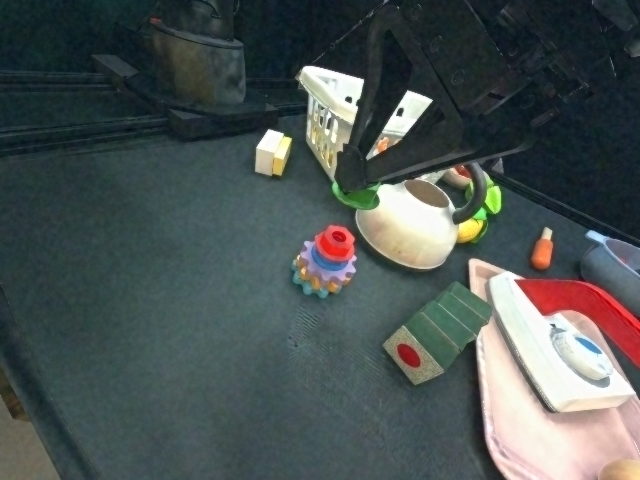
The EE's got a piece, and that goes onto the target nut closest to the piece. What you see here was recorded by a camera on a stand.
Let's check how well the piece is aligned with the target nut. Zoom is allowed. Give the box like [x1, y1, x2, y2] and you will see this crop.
[270, 160, 380, 270]
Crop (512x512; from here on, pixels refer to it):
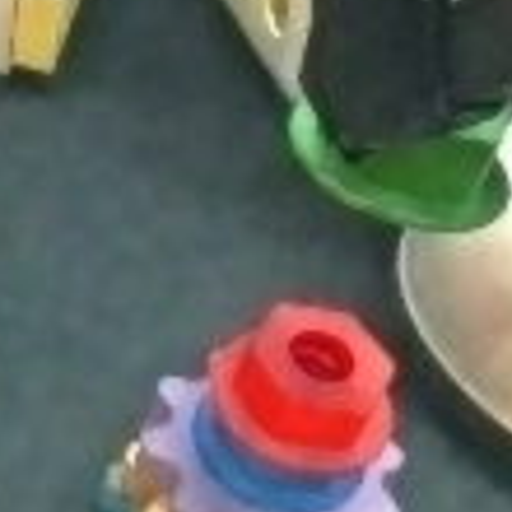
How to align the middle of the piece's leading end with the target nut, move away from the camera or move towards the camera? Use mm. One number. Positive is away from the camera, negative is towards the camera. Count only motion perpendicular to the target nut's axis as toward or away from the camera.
-1
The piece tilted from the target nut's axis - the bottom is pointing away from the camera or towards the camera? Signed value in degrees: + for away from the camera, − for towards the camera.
-2
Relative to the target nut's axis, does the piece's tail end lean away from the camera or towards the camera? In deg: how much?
2° away
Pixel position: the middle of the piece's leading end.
(397, 164)
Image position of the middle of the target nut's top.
(323, 354)
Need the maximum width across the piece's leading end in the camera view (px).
234
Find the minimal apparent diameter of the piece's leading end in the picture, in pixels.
112
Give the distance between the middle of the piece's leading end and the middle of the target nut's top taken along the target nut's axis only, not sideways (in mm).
39
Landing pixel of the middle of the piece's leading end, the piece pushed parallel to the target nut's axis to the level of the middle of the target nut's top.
(317, 347)
